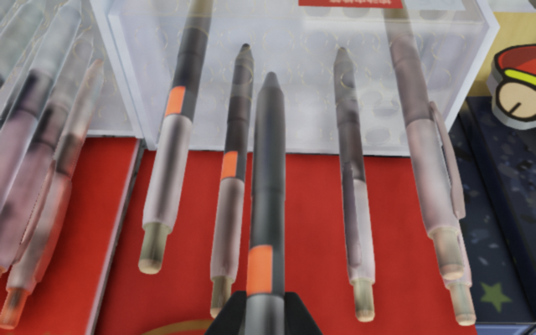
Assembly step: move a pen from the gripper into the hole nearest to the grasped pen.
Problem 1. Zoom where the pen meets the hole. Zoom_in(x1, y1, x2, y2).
zoom_in(200, 0, 340, 140)
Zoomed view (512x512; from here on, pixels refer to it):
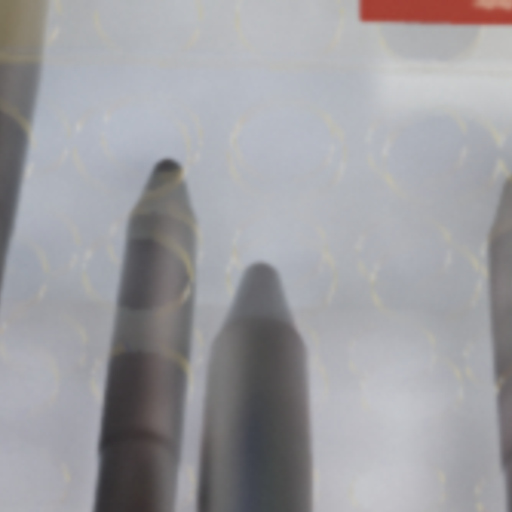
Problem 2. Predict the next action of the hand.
Move the pen 2.6 mm right and 2.3 mm toward the camera. Then guide it straight in.
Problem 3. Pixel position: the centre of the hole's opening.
(286, 158)
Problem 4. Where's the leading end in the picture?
(260, 270)
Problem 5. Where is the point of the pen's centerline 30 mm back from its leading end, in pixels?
(255, 478)
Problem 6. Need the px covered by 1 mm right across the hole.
9.0
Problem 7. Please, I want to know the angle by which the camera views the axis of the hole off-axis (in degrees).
34.3°
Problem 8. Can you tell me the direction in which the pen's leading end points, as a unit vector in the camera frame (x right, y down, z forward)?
[0.02, -0.78, 0.62]
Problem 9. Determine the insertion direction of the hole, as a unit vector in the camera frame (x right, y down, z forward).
[0.02, -0.77, 0.64]
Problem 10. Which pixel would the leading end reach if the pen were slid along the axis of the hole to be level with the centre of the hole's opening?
(263, 176)
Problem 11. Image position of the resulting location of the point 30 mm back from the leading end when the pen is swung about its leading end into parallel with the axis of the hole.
(254, 473)
